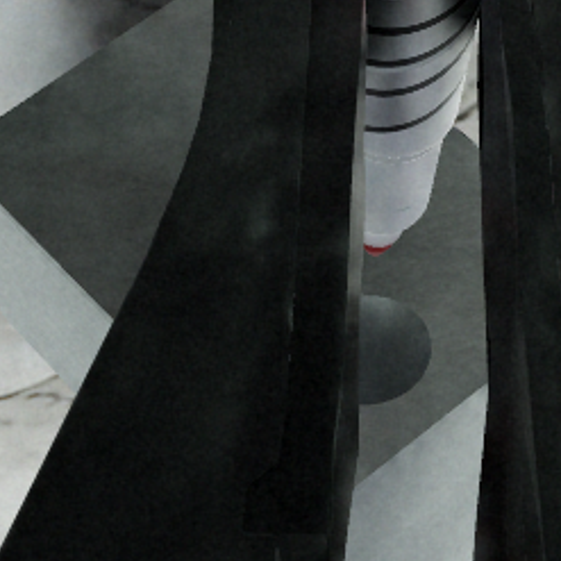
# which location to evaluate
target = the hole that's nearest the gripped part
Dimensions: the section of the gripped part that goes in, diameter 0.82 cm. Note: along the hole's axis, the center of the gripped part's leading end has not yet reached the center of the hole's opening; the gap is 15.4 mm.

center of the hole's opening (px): (365, 349)
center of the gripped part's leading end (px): (374, 248)
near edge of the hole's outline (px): (374, 404)
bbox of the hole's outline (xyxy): [300, 295, 431, 405]
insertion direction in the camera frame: [0.17, 0.70, 0.70]
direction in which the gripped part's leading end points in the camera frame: [0.06, 0.43, 0.90]
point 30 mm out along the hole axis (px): (331, 147)
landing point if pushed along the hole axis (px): (390, 347)
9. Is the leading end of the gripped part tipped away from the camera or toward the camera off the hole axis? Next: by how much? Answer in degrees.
away, 20 degrees
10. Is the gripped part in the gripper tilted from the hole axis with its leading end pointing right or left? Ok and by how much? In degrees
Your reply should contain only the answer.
left, 5 degrees
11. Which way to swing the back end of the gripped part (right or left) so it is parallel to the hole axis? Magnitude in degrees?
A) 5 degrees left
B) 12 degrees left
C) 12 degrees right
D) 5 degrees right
A
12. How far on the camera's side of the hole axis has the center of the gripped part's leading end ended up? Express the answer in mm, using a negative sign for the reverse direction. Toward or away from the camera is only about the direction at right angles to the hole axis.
0
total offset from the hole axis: 2 mm
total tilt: 20 degrees
